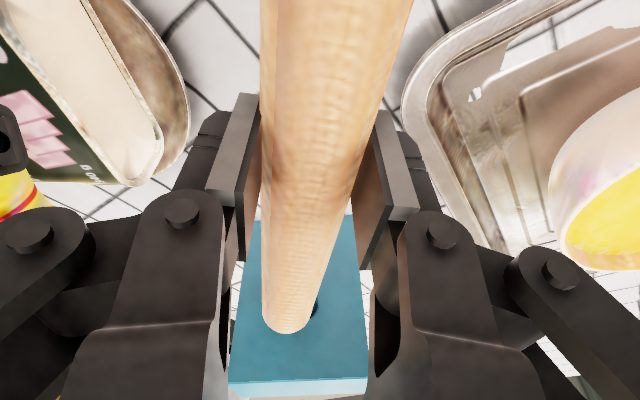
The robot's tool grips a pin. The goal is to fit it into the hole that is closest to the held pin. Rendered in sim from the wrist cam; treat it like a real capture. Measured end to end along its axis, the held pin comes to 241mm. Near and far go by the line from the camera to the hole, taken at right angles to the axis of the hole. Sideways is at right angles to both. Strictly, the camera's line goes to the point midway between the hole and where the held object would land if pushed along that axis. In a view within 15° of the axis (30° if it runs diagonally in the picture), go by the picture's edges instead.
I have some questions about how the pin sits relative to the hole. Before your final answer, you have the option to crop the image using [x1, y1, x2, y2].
[150, 180, 370, 400]
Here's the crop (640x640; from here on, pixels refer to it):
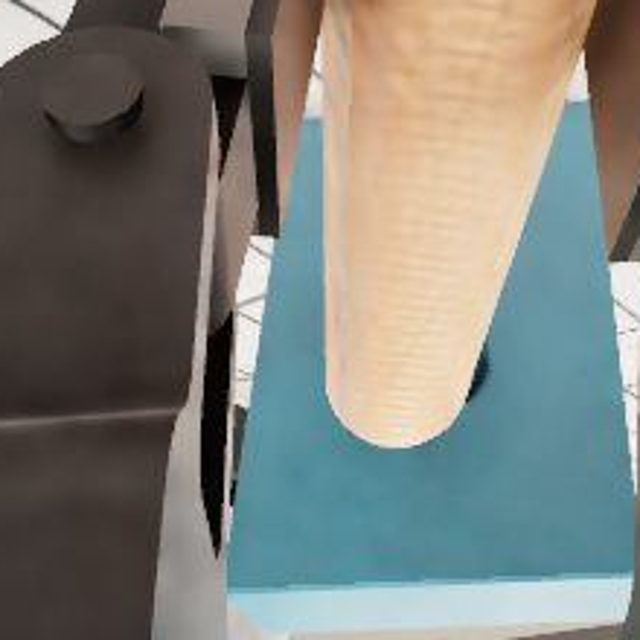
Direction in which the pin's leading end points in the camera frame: [-0.14, 0.63, 0.77]
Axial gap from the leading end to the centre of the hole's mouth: 25.7 mm
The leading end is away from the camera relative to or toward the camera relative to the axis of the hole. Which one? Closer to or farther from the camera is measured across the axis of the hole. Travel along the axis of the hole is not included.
Toward
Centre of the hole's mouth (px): (427, 357)
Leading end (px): (397, 380)
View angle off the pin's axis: 21 deg
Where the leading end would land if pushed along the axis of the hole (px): (417, 431)
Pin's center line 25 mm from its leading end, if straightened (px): (373, 319)
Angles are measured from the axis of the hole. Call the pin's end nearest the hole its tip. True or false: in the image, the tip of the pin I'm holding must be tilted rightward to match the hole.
True
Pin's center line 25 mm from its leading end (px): (407, 324)
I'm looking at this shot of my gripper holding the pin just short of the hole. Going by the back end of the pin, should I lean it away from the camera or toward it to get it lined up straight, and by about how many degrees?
Away from the camera, 6°
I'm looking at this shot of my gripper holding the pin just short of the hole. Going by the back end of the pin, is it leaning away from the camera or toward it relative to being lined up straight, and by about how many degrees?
Toward the camera, 6°
